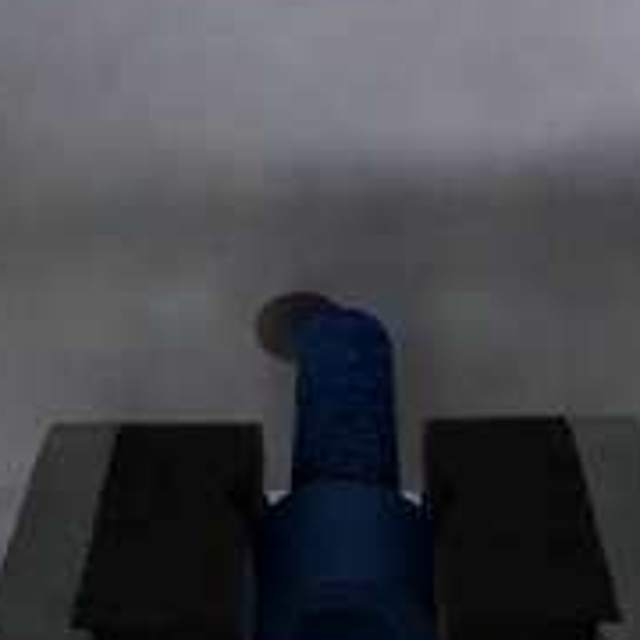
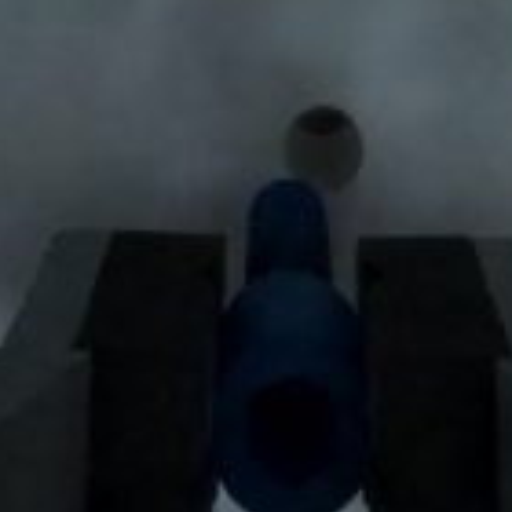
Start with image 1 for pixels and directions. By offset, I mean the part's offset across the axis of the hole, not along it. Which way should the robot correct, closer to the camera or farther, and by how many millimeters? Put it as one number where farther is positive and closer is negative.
+4 mm
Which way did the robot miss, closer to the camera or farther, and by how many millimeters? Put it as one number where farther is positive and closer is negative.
-4 mm
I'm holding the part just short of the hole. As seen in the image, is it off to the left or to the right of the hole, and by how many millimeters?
To the right, 4 mm
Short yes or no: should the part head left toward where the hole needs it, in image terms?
Yes
